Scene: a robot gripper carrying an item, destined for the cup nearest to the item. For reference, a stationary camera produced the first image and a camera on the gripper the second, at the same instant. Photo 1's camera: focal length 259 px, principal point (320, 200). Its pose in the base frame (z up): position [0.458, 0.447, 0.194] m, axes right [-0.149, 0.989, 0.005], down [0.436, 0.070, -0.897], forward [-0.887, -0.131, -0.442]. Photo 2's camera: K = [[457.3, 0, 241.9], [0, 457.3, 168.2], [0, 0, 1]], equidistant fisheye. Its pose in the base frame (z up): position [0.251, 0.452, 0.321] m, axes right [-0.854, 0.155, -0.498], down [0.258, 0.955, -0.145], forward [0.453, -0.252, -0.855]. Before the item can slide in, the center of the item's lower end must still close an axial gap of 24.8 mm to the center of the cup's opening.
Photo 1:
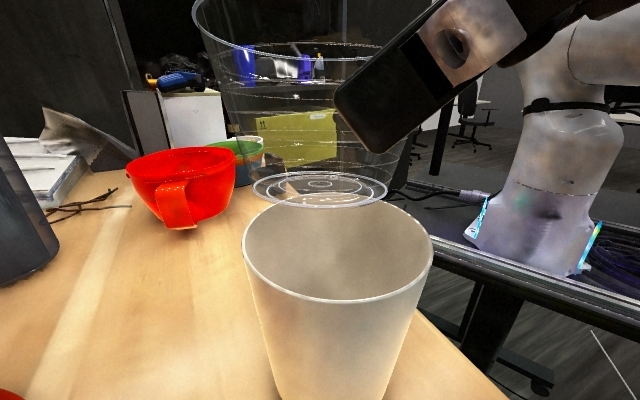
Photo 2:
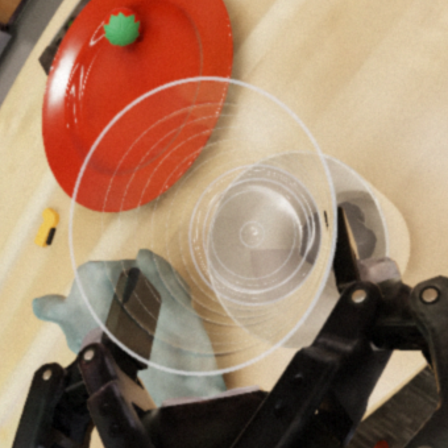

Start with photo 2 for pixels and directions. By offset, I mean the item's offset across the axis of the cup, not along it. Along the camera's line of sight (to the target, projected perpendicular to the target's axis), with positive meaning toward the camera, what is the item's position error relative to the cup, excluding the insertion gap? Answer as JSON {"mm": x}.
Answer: {"mm": -5.9}
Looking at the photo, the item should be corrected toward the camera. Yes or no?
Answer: Yes
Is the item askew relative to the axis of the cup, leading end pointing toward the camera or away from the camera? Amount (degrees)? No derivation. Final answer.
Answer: away, 8°
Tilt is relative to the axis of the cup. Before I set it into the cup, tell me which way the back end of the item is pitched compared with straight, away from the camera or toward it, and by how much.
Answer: Toward the camera by 8°
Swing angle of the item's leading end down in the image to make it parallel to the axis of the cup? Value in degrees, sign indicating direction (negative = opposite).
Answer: -2
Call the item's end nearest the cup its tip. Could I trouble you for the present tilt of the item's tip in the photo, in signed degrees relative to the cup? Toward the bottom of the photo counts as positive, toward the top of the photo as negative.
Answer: +2°
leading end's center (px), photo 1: (320, 191)
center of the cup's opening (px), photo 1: (335, 230)
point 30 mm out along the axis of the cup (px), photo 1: (337, 178)
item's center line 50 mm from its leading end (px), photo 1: (322, 77)
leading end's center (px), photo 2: (254, 235)
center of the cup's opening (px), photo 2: (289, 249)
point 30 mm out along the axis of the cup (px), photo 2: (261, 250)
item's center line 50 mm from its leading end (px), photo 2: (205, 226)
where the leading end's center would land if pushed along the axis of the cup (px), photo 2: (278, 236)
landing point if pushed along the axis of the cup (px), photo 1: (320, 234)
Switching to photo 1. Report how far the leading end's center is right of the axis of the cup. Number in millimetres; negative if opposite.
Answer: -7.9
